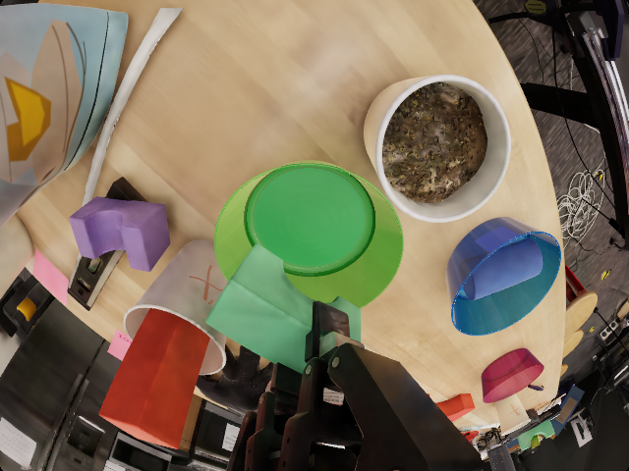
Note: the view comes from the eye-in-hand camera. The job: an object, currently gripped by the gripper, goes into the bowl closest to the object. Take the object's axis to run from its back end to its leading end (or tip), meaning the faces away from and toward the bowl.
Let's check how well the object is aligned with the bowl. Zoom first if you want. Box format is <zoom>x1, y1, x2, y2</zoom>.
<zoom>150, 80, 500, 430</zoom>
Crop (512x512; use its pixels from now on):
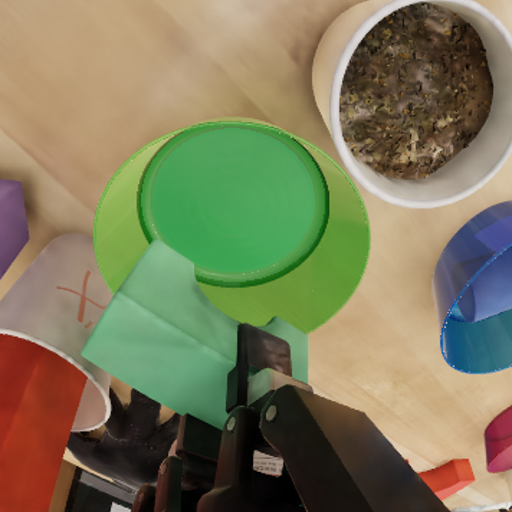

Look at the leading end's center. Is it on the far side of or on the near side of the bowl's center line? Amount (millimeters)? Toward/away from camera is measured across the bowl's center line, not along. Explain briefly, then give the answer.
Leading end at (211, 317), bowl at (230, 260)
Gap along the axis ≈ 16.0 mm
Pushed straight in, it lands at (213, 291)
Its miss has a component of 32.2 px to the far side
Scale that way ≈ 1.79 px/mm
Offset = 32.2 / 1.79 = 18.0 mm
So: Far side, 18.0 mm

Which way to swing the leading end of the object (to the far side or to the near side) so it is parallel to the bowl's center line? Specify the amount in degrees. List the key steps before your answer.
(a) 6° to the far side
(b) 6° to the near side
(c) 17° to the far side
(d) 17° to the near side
Leading end at (211, 317)
30 mm back along its center line: (195, 367)
If it were straight, that would be at (206, 375)
The difference has a component of 5.4 px to the near side
At about 1.64 px/mm, that's 5.4 / 1.64 = 3.3 mm
Its back end leans asin(3.3 / 30) = 6° that way, so its leading end points to the far side
So: b

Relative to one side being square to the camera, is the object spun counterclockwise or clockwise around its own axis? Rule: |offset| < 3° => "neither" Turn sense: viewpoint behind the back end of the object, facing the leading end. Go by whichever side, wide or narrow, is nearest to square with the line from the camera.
Clockwise

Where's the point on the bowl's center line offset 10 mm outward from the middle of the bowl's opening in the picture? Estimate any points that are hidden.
(230, 275)

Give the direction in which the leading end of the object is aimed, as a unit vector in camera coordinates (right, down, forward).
[0.13, -0.42, 0.90]

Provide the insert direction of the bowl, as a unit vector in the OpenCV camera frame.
[0.01, -0.53, 0.85]

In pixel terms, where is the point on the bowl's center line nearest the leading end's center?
(229, 285)

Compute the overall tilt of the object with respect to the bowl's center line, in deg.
10°
